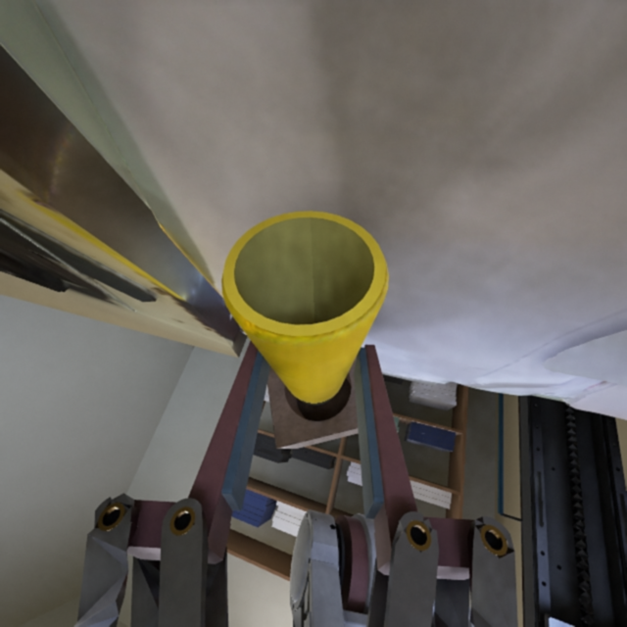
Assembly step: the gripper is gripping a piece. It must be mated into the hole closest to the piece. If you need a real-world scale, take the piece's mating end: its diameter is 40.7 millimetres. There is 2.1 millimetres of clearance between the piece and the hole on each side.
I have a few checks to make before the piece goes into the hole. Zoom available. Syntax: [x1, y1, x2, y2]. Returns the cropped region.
[160, 230, 410, 480]
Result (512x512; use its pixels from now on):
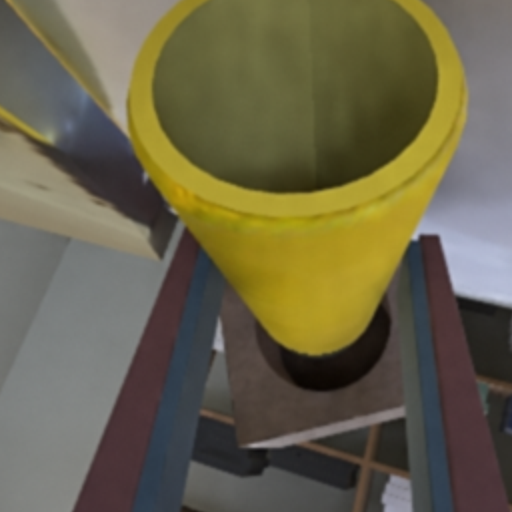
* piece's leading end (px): [317, 307]
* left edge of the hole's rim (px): [254, 319]
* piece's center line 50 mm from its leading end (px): [310, 241]
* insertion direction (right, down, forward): [0.15, 0.43, 0.89]
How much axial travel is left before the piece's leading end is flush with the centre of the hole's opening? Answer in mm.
Can't tell exactly when looking along the axis: roughly 0 to 15 mm. A side view would settle it.
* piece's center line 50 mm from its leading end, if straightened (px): [287, 261]
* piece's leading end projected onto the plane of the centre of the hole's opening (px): [319, 310]
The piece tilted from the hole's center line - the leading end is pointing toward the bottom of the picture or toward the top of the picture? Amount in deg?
down, 6 degrees
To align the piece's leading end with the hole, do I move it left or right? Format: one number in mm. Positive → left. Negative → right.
-0.8
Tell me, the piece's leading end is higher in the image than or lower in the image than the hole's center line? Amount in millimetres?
higher, 2.3 mm
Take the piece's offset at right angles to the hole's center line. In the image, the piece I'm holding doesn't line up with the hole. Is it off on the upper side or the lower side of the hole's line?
upper
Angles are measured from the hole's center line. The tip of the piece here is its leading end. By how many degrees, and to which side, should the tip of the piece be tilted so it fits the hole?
6° to the right
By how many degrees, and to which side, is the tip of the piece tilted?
6° to the left
